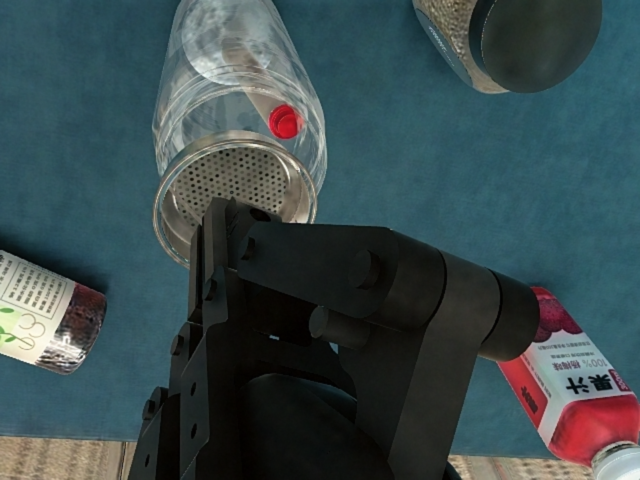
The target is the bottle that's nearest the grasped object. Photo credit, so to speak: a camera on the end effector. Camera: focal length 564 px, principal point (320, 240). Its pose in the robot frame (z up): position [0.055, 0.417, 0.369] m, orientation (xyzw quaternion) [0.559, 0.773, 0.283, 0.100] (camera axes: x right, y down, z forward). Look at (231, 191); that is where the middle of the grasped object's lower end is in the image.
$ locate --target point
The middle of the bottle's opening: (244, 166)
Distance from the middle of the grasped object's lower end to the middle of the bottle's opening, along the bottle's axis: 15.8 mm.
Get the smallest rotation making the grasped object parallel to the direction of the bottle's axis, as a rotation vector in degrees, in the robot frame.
[7, -1, 0]

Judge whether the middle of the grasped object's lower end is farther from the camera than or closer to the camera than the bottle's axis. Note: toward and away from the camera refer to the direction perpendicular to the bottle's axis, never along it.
Farther

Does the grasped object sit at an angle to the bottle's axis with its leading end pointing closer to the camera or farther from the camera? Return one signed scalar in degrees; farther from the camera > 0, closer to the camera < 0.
-4

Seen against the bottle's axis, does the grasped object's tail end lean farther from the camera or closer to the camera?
Farther

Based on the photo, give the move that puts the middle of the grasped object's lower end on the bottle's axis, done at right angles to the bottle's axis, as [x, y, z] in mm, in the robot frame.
[-2.6, 4.5, 0.0]

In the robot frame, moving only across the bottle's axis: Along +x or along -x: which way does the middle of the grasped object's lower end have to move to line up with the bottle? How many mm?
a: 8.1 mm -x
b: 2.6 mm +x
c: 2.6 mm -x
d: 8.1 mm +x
c

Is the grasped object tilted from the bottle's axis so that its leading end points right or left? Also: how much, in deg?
6° left

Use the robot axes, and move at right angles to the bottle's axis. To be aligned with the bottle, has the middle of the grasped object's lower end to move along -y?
No

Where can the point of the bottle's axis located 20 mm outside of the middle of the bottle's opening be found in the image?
(247, 194)

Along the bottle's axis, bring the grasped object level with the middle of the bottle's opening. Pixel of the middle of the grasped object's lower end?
(230, 170)
